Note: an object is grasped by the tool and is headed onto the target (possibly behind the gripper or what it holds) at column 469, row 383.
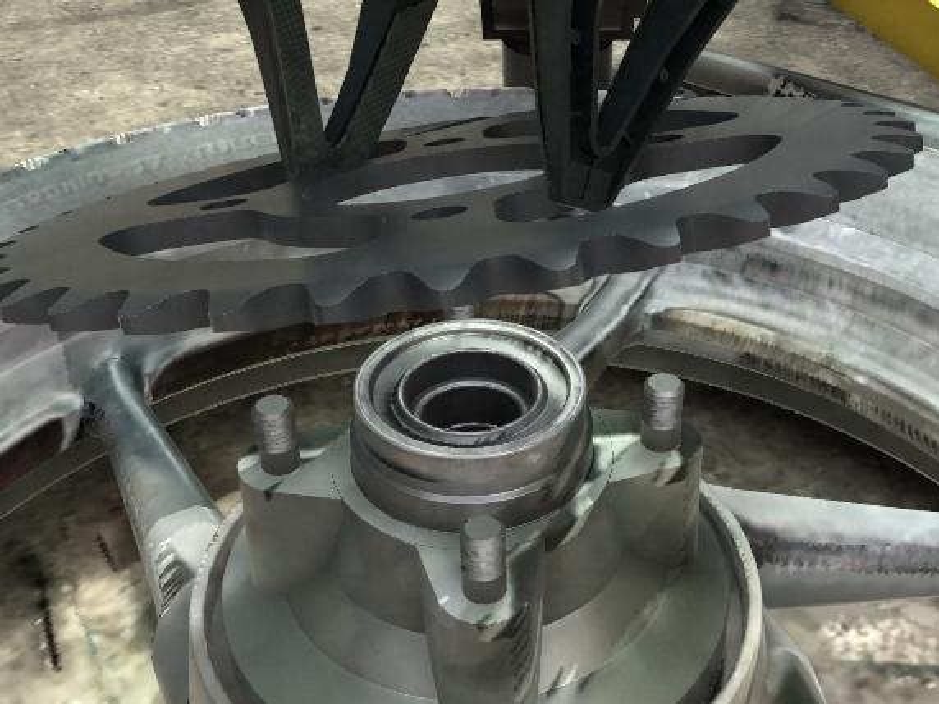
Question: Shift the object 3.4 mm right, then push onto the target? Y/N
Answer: No. Tilt the object's rear end 7° right and 18° closer to the camera, pivoting on its lower end. Then make that move, and push it straight on.
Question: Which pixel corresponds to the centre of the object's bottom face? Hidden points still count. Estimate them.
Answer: [446, 199]
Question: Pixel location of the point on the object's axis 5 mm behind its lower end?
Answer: [442, 176]
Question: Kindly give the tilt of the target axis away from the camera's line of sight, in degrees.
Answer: 53°
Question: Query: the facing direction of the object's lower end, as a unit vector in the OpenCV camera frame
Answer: [0.14, 0.94, 0.32]
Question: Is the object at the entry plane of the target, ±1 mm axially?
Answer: No
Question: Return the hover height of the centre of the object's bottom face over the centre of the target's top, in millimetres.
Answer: 48.6 mm
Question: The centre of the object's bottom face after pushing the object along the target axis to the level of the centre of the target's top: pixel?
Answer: [455, 383]
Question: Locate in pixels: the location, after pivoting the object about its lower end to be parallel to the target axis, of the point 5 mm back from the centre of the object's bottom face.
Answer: [445, 178]
